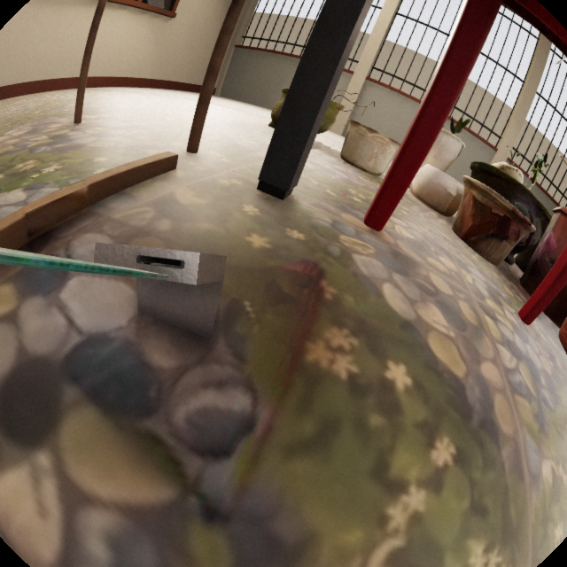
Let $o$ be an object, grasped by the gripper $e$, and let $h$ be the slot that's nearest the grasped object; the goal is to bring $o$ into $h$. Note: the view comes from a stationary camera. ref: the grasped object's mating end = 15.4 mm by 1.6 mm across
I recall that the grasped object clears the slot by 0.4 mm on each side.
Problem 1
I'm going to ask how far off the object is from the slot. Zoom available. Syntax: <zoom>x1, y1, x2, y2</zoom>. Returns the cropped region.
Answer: <zoom>40, 170, 260, 390</zoom>
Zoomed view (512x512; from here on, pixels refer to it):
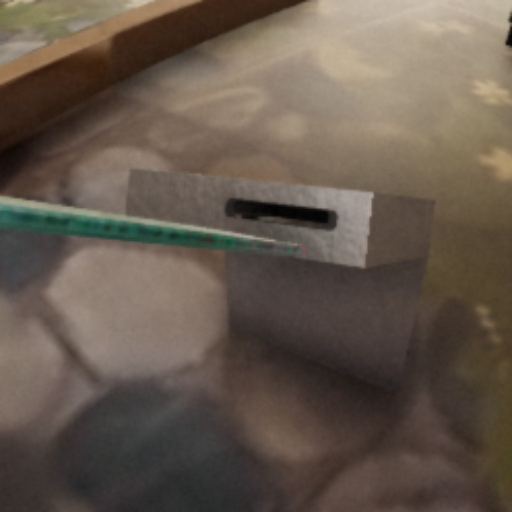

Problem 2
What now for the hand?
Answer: Tilt the object's back end 6° down in the image and 2° away from the camera, pivoting on its leading end. Shift the object 4.0 mm up in the image and 1.3 mm towards the camera. Then push it straight in.

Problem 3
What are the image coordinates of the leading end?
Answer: [259, 243]

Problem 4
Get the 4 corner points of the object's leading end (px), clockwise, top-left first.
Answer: [217, 229], [308, 246], [306, 258], [215, 240]

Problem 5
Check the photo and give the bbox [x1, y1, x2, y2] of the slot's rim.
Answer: [232, 200, 329, 227]

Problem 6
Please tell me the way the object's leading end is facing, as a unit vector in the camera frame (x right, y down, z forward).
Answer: [0.03, 0.04, 1.00]

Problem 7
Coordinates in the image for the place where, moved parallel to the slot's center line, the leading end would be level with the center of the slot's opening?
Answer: [271, 242]

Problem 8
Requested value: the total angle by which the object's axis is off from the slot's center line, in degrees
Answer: 6°
